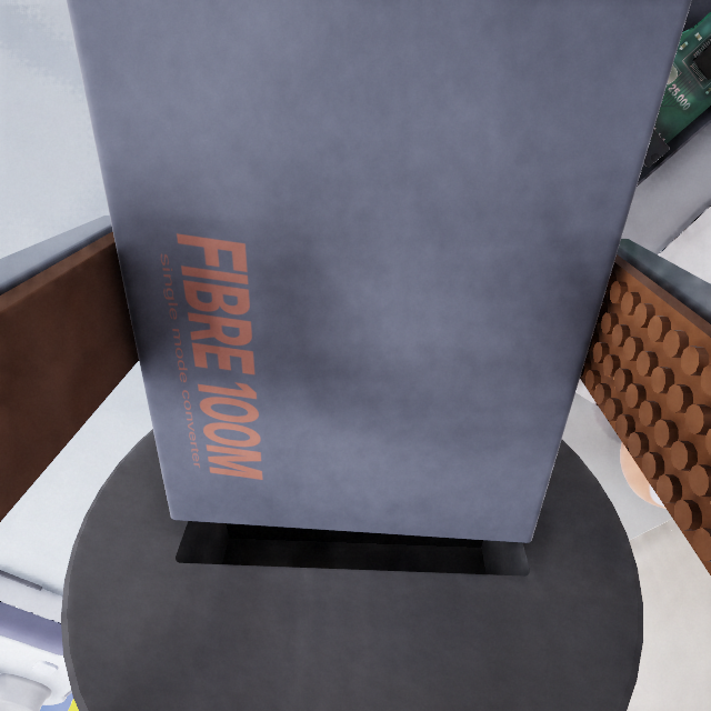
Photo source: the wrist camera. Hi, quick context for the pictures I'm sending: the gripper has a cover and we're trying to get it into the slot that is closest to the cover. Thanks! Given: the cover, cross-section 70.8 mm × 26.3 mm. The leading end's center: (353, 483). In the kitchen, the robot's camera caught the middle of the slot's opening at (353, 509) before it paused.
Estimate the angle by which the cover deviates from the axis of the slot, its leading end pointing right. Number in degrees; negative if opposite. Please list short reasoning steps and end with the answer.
Leading end at (353, 483)
50 mm back along its center line: (362, 260)
If it were straight, that would be at (355, 271)
The difference has a component of 6.7 px right
At about 6.12 px/mm, that's 6.7 / 6.12 = 1.1 mm
Its tail end leans asin(1.1 / 50) = 1° that way, so its leading end points left
Answer: -1
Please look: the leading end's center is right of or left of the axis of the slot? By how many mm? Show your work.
Leading end at (353, 483), slot at (353, 509)
Gap along the axis ≈ 12.6 mm
Pushed straight in, it lands at (352, 520)
Its miss has a component of 1.1 px left
Scale that way ≈ 4.31 px/mm
Offset = 1.1 / 4.31 = 0.3 mm
Answer: Left, 0.3 mm
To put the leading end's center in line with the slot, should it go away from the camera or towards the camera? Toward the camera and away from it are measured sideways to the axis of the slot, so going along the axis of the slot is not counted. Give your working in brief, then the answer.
Leading end at (353, 483), slot at (353, 509)
Gap along the axis ≈ 12.6 mm
Pushed straight in, it lands at (352, 520)
Its miss has a component of 10.8 px towards the camera
Scale that way ≈ 3.58 px/mm
Offset = 10.8 / 3.58 = 3.0 mm
Answer: Away
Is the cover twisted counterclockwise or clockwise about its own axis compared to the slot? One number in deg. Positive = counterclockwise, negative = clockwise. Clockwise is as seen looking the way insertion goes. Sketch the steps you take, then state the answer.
Across its leading end, its midline runs from (190, 472) to (518, 493)
Matched to the slot, that would run from (189, 475) to (517, 491)
So it's rolled about 1° clockwise
Answer: -1
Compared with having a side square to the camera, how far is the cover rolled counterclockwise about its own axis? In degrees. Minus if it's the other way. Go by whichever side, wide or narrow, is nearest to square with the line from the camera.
-1
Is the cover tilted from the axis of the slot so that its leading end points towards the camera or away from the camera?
Towards
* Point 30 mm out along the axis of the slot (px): (355, 413)
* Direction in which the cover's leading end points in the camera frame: [-0.03, 0.87, 0.50]
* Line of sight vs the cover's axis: 46°
